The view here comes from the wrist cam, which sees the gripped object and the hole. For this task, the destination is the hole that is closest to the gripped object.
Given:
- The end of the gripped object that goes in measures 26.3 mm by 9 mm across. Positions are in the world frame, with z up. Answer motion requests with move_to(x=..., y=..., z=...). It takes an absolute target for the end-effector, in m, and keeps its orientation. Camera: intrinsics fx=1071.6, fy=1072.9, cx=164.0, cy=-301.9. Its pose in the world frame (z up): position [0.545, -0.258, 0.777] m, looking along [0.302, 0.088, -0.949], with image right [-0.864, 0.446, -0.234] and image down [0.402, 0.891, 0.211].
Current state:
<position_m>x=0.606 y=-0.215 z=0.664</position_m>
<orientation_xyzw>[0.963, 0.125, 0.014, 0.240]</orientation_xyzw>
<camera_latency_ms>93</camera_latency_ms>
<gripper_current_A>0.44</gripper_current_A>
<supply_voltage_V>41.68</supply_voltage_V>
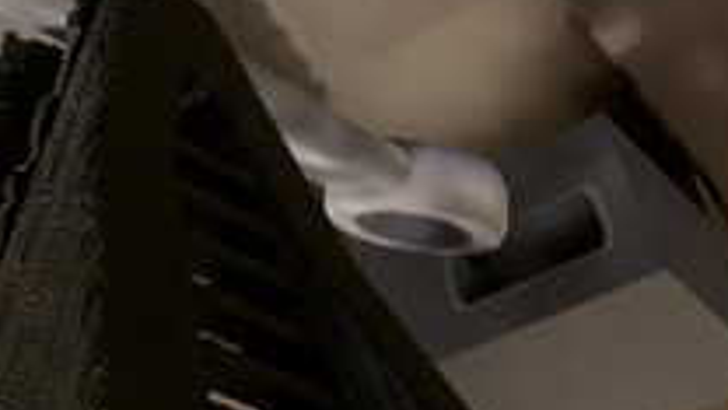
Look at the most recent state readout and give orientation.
[0.963, 0.125, 0.014, 0.240]
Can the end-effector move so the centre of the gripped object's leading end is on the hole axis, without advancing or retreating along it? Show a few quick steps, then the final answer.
Now at x=0.606 y=-0.215 z=0.664
Move by x=-0.002 y=-0.001 z=-0.002
x: 0.606 - 0.002 = 0.604
y: -0.215 - 0.001 = -0.216
z: 0.664 - 0.002 = 0.662
=> move_to(x=0.604, y=-0.216, z=0.662)
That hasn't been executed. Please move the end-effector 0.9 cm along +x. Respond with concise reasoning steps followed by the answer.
Now at x=0.606 y=-0.215 z=0.664
Move by x=0.009 y=0.000 z=0.000
x: 0.606 + 0.009 = 0.615
y: -0.215 + 0.000 = -0.215
z: 0.664 + 0.000 = 0.664
=> move_to(x=0.615, y=-0.215, z=0.664)
